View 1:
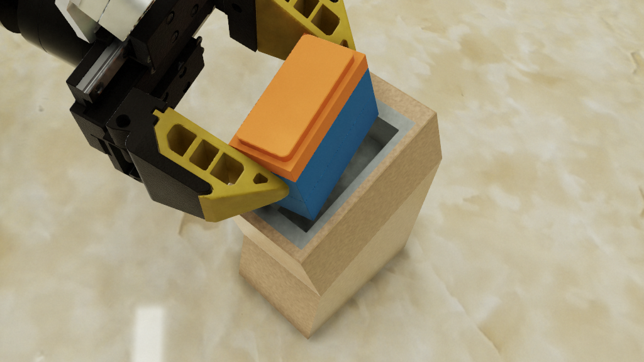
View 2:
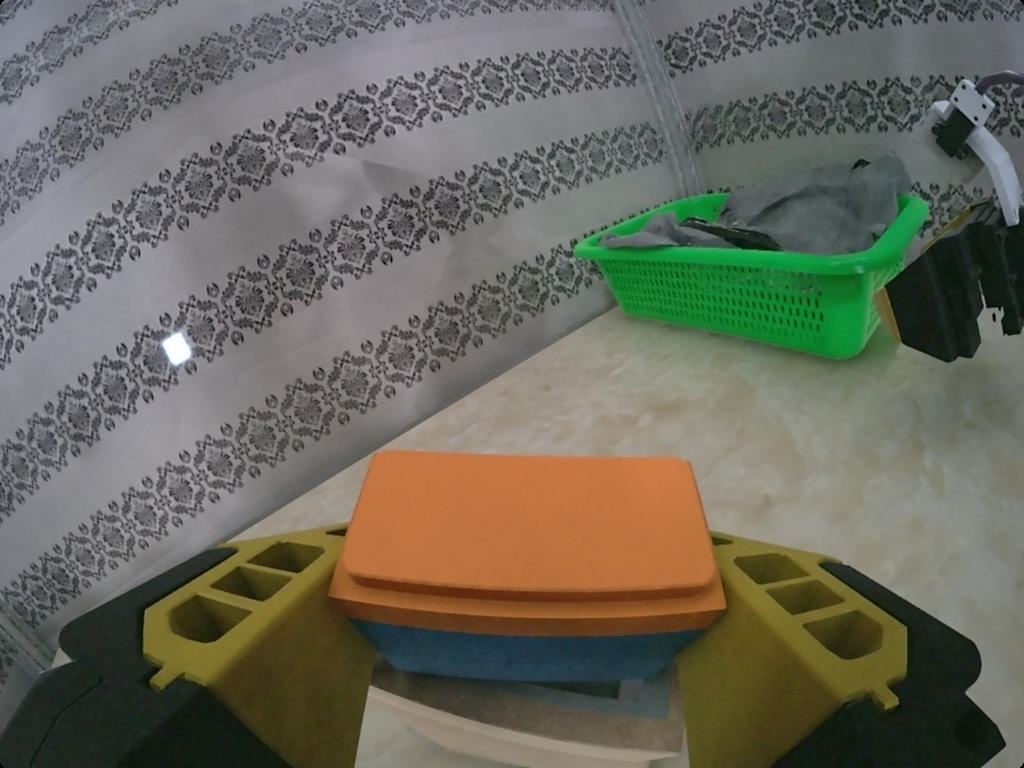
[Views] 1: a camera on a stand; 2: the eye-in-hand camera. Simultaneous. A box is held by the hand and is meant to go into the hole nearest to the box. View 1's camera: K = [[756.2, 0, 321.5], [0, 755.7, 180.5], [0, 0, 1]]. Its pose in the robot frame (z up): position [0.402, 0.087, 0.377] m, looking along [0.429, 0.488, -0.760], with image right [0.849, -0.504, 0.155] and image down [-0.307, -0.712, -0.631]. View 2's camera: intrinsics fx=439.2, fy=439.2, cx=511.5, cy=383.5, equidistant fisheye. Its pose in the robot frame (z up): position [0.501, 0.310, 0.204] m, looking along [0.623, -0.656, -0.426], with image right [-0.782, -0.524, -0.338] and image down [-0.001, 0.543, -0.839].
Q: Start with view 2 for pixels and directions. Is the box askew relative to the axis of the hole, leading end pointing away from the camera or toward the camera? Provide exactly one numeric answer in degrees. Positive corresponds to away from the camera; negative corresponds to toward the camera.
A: 0
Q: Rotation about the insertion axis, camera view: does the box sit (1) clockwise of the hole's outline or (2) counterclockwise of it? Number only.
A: 2
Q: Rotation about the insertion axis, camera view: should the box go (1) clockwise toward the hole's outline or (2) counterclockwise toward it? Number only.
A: 1
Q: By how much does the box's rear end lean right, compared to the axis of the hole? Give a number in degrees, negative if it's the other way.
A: -1
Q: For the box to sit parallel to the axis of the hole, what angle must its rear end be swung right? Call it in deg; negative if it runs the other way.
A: 1
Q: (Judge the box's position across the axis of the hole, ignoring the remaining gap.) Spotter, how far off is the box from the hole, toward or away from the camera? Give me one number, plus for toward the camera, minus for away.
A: +3.1 mm
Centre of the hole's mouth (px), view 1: [326, 160]
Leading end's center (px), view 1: [318, 154]
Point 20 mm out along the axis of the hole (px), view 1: [317, 140]
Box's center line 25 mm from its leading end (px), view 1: [308, 126]
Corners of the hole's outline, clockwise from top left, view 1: [344, 94], [399, 130], [306, 233], [252, 191]
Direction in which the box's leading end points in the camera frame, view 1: [0.19, 0.46, 0.87]
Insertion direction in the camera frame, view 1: [0.20, 0.46, 0.87]
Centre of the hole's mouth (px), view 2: [525, 618]
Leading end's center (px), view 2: [525, 623]
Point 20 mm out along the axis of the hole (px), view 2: [528, 590]
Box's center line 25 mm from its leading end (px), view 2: [527, 585]
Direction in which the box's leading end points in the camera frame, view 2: [0.01, 0.77, 0.63]
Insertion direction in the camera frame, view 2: [0.00, 0.77, 0.64]
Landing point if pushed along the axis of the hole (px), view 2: [525, 628]
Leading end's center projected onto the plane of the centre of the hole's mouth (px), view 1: [320, 158]
